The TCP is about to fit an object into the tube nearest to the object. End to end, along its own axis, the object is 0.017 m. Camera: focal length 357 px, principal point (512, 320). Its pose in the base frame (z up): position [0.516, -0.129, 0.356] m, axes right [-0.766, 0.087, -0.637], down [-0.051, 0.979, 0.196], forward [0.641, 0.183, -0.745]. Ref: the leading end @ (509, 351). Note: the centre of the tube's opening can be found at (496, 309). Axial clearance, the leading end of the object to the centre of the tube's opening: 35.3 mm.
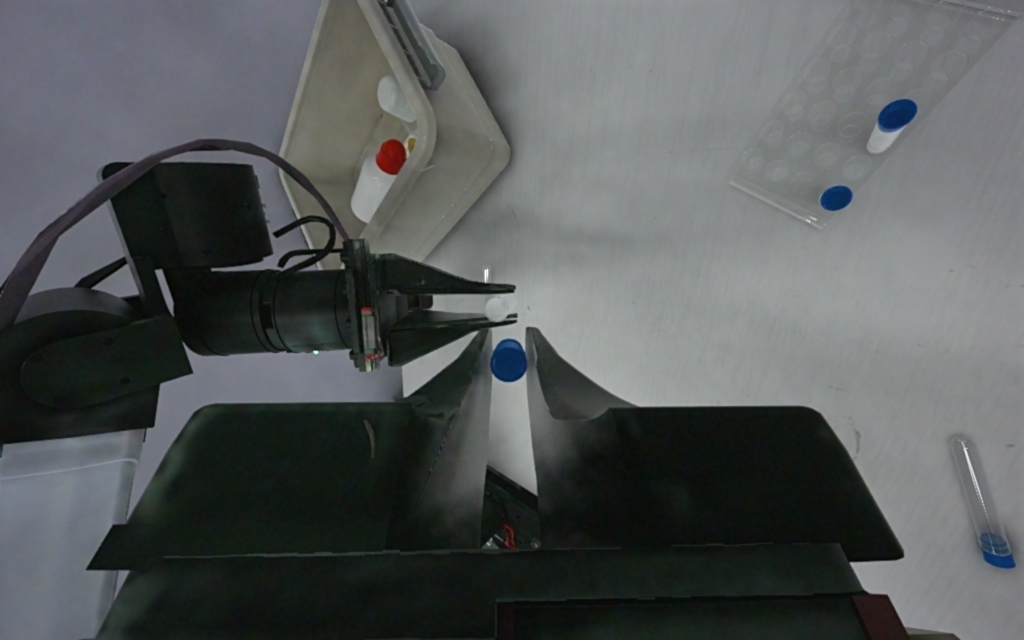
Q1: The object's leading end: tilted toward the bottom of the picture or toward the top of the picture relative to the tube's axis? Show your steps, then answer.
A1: Leading end at (509, 351)
10 mm back along its center line: (508, 358)
If it were straight, that would be at (507, 356)
The difference has a component of 2.7 px toward the bottom of the picture
At about 2.71 px/mm, that's 2.7 / 2.71 = 1.0 mm
Its tail end leans asin(1.0 / 10) = 6° that way, so its leading end points toward the top of the picture
Final answer: Up
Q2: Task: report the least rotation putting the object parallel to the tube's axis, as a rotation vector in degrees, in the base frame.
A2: [5, 3, 4]
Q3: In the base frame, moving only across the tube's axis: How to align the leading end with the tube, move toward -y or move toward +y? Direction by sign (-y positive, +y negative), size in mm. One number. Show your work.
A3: Move to the right ≈ -9.1 mm, along [-0.81, 0.08, -0.58]
Move toward the bottom of the picture ≈ -13.7 mm, along [0.01, 0.99, 0.12]
y: -9.1 × 0.08 + -13.7 × 0.99 = -14.3 mm
Final answer: 14.3
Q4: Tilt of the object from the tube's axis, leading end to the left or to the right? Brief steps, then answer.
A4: Leading end at (509, 351)
10 mm back along its center line: (508, 358)
If it were straight, that would be at (507, 356)
The difference has a component of 1.8 px to the right
At about 2.74 px/mm, that's 1.8 / 2.74 = 0.7 mm
Its tail end leans asin(0.7 / 10) = 4° that way, so its leading end points to the left
Final answer: Left
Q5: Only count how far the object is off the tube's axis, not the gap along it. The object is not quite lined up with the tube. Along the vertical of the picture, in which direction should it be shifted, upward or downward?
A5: Upward
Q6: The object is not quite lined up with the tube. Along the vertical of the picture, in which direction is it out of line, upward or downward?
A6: Downward
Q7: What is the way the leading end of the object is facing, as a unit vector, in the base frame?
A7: [0.63, -0.02, -0.77]
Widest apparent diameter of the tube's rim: 23 px
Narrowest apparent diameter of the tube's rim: 23 px
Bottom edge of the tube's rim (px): (496, 321)
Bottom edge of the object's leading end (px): (509, 364)
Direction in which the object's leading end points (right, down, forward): [0.01, -0.20, 0.98]
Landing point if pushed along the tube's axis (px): (515, 337)
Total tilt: 7°
